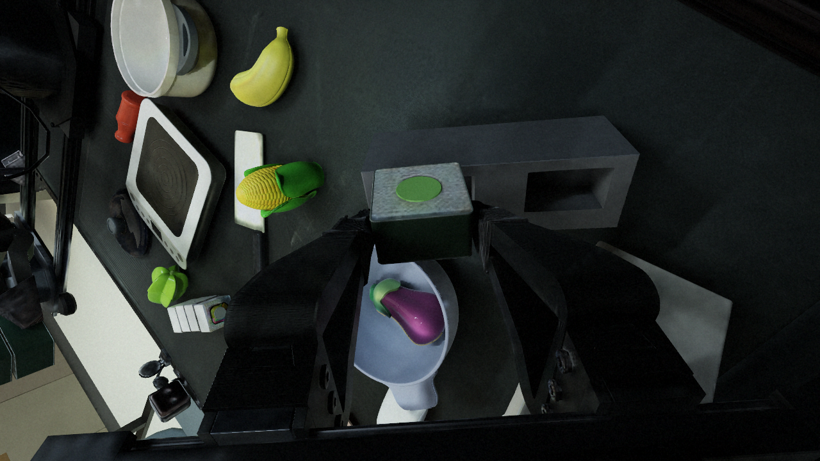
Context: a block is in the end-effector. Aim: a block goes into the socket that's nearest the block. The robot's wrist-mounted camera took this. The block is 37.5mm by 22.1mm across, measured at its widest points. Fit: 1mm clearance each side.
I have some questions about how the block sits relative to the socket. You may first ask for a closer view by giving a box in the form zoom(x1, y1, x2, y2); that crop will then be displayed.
zoom(310, 60, 530, 280)
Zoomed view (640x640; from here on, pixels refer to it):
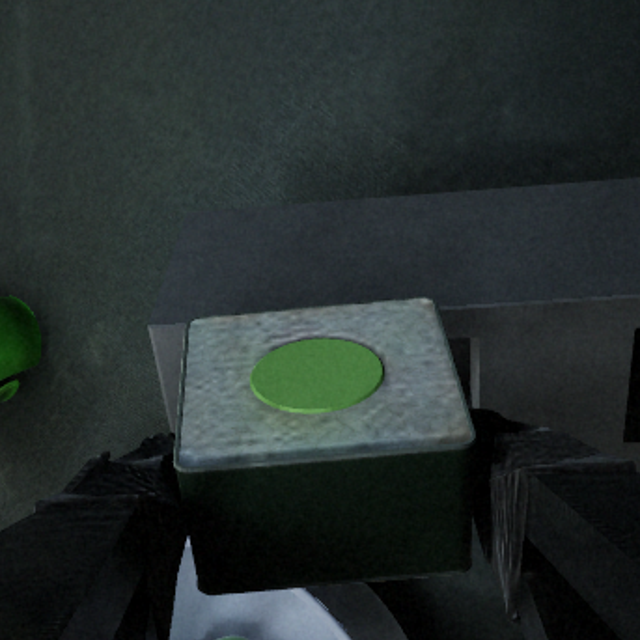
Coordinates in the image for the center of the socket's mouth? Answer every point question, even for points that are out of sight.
x=366, y=401
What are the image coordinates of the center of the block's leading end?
x=314, y=366
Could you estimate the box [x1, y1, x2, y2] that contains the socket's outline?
[248, 336, 479, 461]
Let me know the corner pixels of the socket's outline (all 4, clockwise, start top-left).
x=248, y=350, x=479, y=336, x=479, y=450, x=265, y=461
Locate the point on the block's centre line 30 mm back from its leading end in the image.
x=326, y=486
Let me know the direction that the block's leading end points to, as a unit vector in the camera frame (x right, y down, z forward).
[-0.04, -0.63, 0.78]
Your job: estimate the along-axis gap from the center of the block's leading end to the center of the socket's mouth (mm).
16.8 mm
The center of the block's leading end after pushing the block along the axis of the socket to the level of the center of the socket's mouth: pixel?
x=319, y=314
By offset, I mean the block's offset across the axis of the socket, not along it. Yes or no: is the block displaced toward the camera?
Yes
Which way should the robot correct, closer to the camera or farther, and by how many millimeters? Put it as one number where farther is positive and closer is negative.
+17.1 mm
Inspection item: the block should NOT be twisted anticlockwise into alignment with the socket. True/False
False
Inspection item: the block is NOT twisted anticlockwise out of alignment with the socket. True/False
True
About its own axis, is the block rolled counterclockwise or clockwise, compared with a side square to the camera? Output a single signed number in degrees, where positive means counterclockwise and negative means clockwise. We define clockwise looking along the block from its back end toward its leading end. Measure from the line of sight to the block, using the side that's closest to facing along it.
-1
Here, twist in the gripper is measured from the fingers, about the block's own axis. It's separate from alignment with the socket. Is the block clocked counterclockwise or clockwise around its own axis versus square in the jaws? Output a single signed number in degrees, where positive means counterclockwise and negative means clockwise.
+3
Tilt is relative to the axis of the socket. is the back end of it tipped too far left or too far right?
right
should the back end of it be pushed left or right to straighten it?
left
